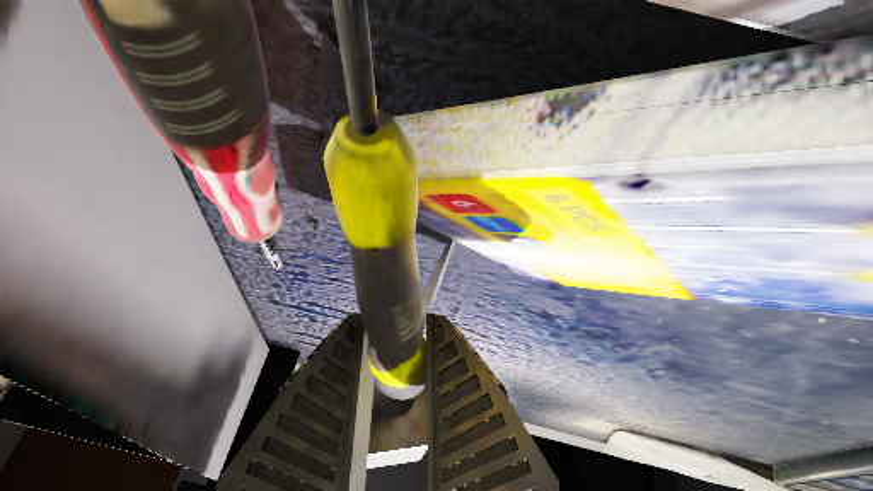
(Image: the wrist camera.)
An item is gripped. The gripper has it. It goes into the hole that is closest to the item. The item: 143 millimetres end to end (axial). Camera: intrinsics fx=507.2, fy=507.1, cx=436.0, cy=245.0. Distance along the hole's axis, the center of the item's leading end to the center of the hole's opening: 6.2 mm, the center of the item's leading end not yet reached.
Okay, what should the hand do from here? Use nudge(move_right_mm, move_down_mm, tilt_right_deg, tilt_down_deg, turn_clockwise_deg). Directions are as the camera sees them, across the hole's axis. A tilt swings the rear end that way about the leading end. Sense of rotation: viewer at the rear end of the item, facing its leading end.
nudge(-3.6, 2.4, 5, 1, 0)
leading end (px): x=400, y=374
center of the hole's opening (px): x=386, y=388
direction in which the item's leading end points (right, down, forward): [-0.02, 0.52, 0.86]
